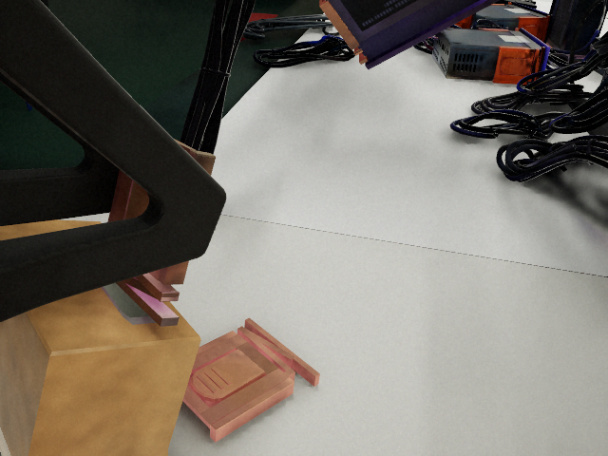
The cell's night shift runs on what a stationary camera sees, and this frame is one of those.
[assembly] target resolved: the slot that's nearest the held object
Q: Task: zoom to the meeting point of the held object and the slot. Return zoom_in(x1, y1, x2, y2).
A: zoom_in(0, 206, 250, 456)
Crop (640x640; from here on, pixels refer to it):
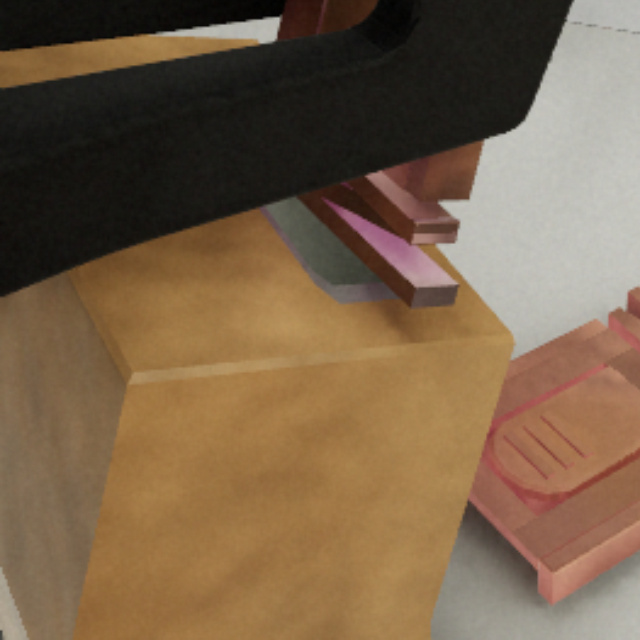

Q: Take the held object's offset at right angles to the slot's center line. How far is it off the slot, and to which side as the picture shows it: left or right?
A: 5 mm to the right

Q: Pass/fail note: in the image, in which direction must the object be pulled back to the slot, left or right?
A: Left

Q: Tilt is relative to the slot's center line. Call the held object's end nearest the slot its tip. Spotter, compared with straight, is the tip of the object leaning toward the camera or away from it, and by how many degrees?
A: Toward the camera, 5°

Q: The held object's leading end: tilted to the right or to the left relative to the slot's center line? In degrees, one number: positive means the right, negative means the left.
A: 1

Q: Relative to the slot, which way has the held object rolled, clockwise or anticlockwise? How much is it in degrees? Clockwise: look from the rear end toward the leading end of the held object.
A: 2° anticlockwise

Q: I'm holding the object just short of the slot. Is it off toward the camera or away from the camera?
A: It's off toward the camera.
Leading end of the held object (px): (341,220)
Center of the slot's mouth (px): (291,178)
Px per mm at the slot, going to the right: 11.2
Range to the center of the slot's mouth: 15.0 cm
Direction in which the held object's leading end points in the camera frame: [-0.28, 0.93, 0.22]
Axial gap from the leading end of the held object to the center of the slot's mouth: 2 mm
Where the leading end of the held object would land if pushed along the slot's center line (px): (335,240)
